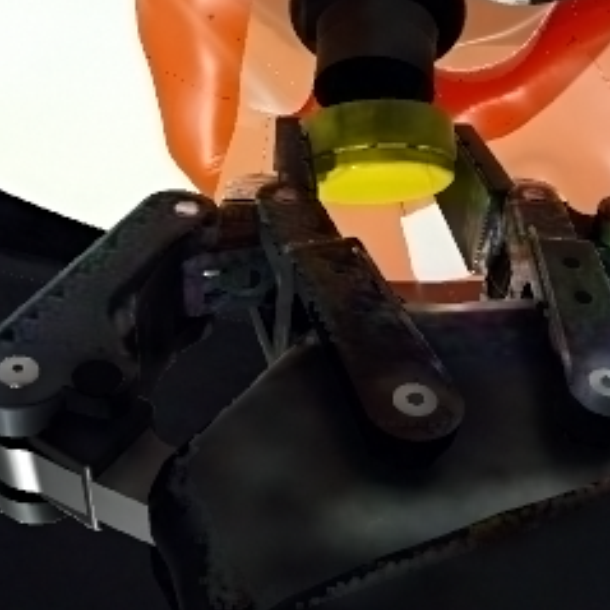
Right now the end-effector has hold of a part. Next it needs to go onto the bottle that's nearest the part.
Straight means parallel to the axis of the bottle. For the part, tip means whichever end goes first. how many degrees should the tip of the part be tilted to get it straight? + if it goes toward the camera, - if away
-13°
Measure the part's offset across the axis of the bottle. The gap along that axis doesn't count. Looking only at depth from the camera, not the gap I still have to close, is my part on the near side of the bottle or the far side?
It's on the far side.
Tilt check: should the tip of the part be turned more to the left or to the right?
right
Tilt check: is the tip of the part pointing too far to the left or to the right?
left
